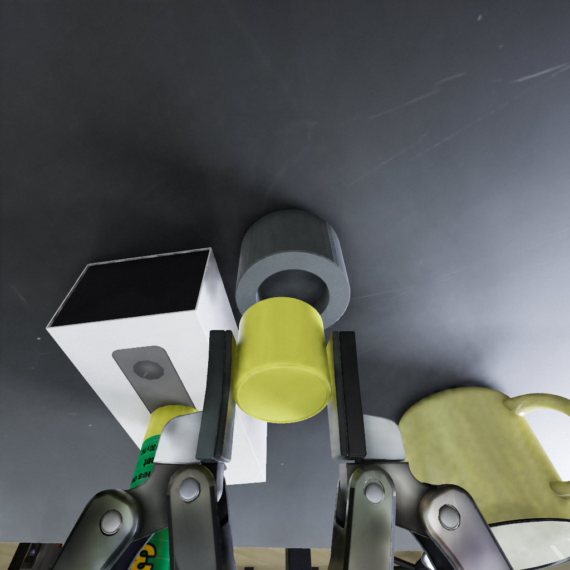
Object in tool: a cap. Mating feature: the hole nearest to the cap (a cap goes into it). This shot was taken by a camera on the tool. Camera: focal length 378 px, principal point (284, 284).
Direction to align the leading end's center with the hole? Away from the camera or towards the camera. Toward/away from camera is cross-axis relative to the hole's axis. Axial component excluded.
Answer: Away
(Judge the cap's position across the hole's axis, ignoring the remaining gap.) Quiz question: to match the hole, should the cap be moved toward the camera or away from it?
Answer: Away from it
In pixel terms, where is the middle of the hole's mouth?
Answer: (292, 298)
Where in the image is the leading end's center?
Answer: (281, 328)
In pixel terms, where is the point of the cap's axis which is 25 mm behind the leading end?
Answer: (282, 385)
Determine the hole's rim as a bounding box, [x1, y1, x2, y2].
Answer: [256, 269, 329, 324]
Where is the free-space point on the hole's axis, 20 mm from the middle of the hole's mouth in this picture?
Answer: (294, 332)
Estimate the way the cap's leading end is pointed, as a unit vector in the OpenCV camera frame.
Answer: [-0.02, -0.61, 0.79]
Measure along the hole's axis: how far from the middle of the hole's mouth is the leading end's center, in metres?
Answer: 0.026 m
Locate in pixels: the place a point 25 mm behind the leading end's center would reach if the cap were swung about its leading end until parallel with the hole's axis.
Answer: (282, 386)
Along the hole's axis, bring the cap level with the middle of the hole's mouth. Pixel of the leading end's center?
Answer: (280, 283)
